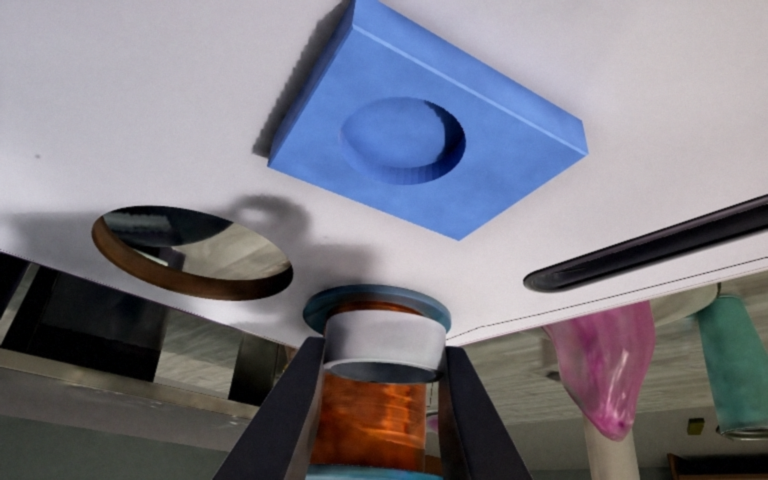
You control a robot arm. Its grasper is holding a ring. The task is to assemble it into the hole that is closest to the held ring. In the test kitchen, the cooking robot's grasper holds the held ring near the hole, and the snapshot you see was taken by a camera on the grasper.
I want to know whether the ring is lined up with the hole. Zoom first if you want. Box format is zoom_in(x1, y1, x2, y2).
zoom_in(180, 90, 570, 480)
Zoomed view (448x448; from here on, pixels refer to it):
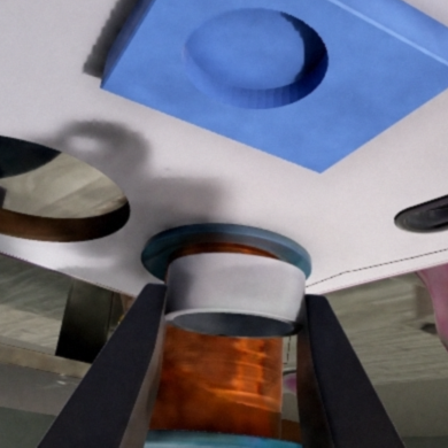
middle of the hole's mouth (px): [254, 64]
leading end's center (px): [236, 273]
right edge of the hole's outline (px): [327, 68]
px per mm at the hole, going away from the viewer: 3.2
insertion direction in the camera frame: [0.07, -0.85, 0.52]
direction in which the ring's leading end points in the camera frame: [0.07, -0.90, 0.44]
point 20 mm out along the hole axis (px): [249, 141]
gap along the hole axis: 41.6 mm
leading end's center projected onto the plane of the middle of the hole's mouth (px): [247, 107]
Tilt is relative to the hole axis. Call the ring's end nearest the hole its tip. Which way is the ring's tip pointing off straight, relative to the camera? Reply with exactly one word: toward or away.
toward
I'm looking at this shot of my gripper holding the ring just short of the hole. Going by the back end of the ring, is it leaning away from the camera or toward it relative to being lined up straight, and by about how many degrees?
Away from the camera, 5.3°
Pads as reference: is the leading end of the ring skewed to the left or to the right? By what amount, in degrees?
0.2° right
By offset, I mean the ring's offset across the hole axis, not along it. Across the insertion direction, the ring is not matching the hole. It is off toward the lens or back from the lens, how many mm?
Back from the lens, 15.2 mm.
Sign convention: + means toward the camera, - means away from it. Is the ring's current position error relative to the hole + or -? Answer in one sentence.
The error is -.
